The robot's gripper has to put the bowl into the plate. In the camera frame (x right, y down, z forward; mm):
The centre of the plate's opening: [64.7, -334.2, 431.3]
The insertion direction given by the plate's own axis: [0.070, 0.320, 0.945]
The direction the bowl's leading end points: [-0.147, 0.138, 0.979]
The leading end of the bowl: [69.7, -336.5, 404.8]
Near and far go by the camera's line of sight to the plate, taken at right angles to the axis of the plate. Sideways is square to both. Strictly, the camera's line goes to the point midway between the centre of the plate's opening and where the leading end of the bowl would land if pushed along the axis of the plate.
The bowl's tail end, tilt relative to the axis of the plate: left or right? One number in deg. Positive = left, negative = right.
-13

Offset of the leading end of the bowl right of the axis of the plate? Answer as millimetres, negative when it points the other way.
7.4

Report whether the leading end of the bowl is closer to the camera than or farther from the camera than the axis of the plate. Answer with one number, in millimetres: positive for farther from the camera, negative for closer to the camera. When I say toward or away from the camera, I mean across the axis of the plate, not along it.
-5.6

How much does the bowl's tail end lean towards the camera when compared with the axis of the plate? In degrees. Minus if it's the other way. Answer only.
9
